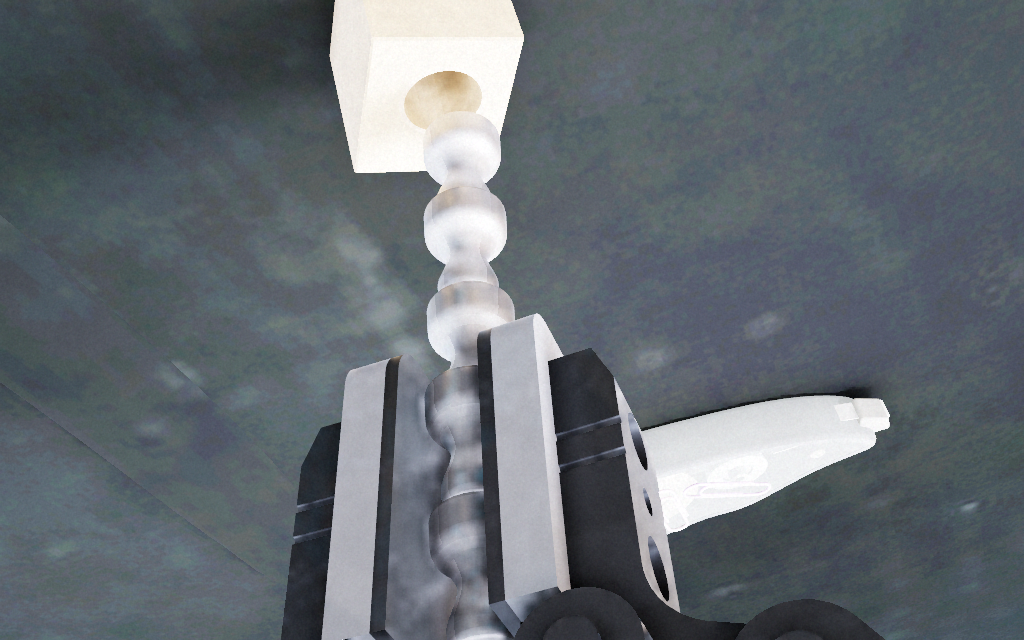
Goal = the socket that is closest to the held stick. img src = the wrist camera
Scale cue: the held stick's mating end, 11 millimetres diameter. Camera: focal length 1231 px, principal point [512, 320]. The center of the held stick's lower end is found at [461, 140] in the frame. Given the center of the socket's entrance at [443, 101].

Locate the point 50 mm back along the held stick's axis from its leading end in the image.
[474, 417]
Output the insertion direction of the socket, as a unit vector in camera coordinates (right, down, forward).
[-0.23, -0.78, 0.58]
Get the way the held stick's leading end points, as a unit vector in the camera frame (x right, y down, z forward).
[-0.06, -0.73, 0.68]
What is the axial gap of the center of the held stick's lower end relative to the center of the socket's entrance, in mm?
10 mm
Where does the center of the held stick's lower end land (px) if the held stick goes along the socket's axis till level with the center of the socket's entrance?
[447, 93]
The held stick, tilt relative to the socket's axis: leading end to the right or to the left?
right
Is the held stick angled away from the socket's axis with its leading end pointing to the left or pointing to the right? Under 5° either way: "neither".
right
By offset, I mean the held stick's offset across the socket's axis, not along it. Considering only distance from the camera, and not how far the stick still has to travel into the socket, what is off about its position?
It is too close to the camera
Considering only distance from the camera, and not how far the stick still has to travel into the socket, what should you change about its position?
Move it farther from the camera
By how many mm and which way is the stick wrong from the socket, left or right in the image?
1 mm right
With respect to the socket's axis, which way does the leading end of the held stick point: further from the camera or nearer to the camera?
further
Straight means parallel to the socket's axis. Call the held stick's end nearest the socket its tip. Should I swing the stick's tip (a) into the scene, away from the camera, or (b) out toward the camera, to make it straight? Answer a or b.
b
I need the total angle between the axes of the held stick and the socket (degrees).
12°
